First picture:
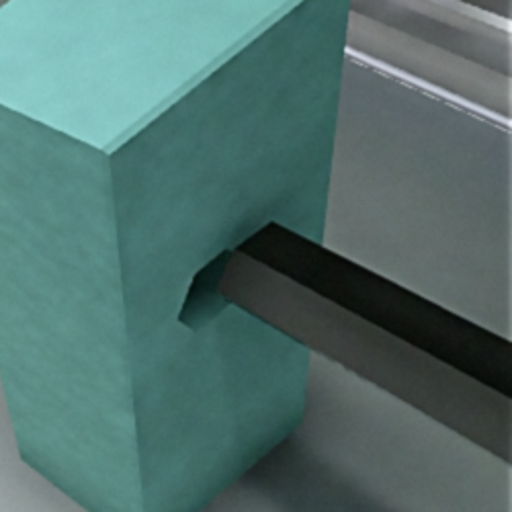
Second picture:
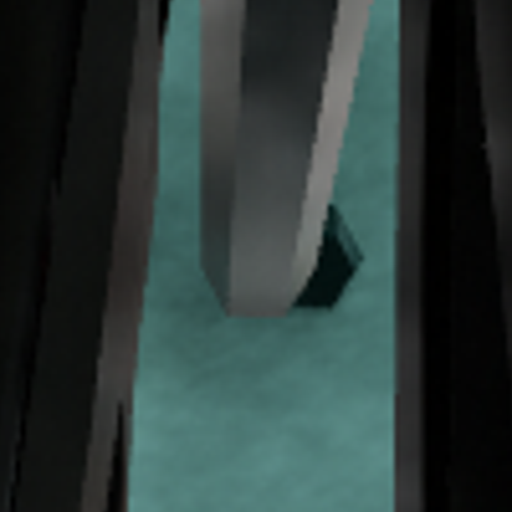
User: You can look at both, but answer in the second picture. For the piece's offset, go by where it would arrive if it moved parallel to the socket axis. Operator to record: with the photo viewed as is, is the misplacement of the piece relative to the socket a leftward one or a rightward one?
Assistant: Leftward

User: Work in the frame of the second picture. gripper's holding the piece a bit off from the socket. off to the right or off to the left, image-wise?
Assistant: to the left

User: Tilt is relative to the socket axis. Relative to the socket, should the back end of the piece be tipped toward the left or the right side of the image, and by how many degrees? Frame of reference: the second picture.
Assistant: Toward the left side, 3 degrees

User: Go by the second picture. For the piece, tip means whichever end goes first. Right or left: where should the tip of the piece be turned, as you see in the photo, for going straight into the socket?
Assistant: right

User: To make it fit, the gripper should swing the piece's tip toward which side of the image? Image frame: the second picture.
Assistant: Right

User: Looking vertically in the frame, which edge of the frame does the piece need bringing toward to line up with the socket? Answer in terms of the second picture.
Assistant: The top edge

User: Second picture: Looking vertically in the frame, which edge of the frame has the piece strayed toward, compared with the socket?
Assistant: The bottom edge

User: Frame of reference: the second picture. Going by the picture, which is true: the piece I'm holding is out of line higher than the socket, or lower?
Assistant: lower
